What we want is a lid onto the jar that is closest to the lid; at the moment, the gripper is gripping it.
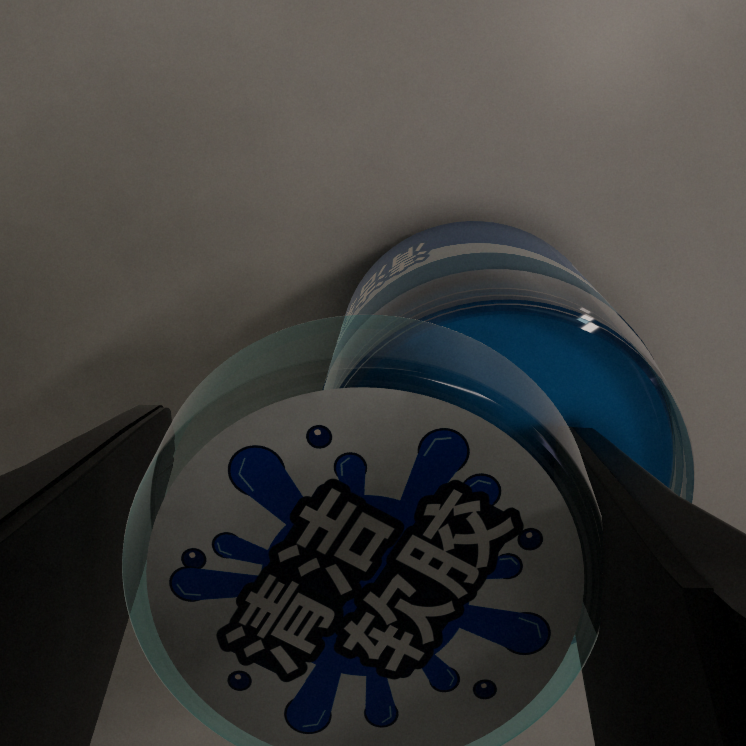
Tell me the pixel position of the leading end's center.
(370, 519)

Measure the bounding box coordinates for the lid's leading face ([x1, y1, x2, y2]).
[151, 313, 589, 700]

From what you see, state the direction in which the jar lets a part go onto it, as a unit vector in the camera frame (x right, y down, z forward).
[0.01, -0.19, 0.98]

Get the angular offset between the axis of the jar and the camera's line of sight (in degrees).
28

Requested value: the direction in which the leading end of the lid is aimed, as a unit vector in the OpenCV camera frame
[0.01, -0.26, 0.97]

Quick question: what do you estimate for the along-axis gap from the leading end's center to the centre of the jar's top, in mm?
12.5

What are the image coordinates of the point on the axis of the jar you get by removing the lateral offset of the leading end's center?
(512, 529)

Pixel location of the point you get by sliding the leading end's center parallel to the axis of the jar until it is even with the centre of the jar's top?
(373, 480)

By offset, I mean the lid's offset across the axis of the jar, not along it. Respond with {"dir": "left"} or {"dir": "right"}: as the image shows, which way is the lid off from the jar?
{"dir": "left"}

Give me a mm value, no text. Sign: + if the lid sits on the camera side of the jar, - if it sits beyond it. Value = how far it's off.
3.3

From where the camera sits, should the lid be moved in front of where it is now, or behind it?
behind

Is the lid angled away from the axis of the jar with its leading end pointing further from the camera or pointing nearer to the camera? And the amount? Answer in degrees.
4° nearer

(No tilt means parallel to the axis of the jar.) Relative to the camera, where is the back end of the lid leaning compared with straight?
Away from the camera
